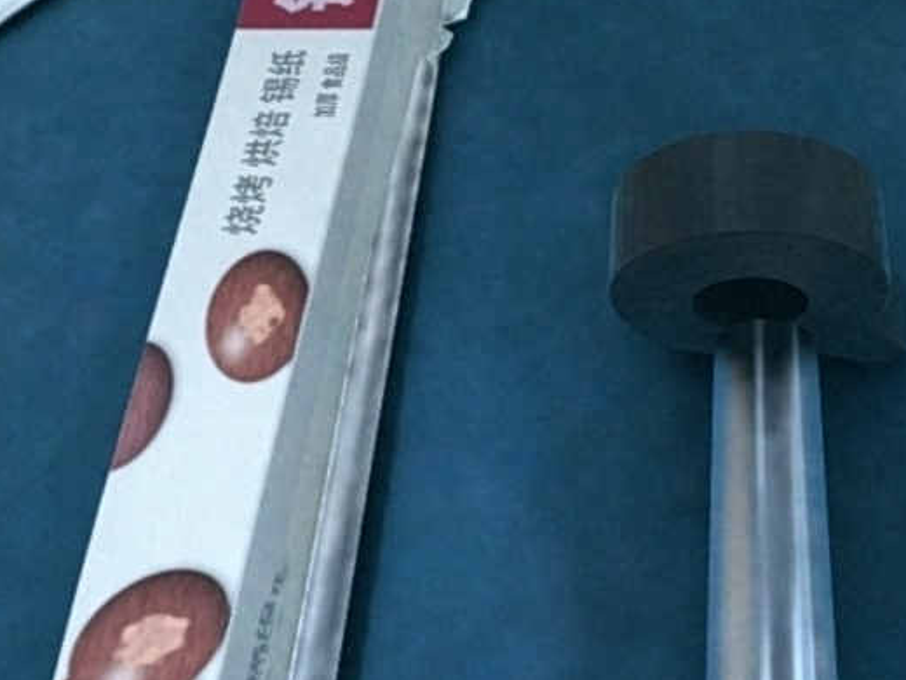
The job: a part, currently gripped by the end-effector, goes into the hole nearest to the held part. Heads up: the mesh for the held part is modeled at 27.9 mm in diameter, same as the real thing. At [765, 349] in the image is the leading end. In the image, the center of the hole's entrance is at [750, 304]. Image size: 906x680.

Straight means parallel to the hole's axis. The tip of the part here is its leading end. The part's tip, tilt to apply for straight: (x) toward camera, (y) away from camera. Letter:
x

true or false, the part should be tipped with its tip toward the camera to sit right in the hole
true

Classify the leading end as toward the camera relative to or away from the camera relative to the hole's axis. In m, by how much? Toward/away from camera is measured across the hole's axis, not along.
Away, 0.0161 m

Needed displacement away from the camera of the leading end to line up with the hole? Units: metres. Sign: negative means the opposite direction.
-0.0161

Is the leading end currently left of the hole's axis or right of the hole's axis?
Right

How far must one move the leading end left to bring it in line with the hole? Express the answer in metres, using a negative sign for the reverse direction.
0.0037

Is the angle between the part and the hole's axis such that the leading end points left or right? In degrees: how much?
Right, 1°

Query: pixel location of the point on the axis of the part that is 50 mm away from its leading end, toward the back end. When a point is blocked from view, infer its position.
[768, 519]

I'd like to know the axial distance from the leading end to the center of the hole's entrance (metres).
0.0057 m

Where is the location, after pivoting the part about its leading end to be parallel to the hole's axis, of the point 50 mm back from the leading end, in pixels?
[771, 532]

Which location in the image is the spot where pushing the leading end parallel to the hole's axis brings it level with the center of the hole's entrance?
[765, 329]
